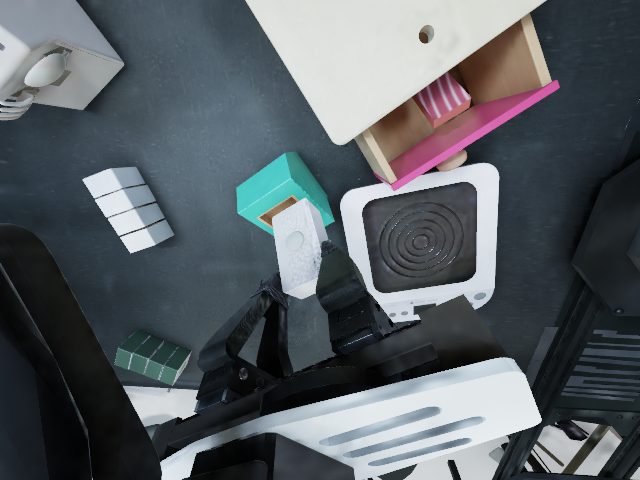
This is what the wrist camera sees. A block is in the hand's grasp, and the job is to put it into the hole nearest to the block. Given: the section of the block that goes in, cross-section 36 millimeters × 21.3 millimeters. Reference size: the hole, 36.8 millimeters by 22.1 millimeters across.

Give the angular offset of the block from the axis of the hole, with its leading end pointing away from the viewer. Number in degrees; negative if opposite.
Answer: -1
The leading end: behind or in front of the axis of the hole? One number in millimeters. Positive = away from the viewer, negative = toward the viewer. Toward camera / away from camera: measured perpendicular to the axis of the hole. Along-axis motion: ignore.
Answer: -8.6
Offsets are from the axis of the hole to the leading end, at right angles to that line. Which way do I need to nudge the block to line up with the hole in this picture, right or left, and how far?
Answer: Left, 11.2 mm
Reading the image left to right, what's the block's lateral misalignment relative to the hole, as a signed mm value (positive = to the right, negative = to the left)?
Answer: +11.2 mm
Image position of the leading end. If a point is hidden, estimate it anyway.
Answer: [295, 213]
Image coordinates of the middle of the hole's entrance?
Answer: [282, 213]
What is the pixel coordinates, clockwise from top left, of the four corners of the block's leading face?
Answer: [271, 217], [306, 196], [319, 209], [286, 228]
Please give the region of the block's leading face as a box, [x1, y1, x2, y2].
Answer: [271, 196, 319, 228]
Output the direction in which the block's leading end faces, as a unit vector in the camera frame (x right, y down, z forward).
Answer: [-0.22, -0.81, 0.55]
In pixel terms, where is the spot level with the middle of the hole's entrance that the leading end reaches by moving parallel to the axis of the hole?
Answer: [293, 204]
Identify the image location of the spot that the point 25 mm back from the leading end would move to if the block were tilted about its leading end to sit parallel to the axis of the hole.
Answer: [301, 236]
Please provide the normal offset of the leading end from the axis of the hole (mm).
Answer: 14.1
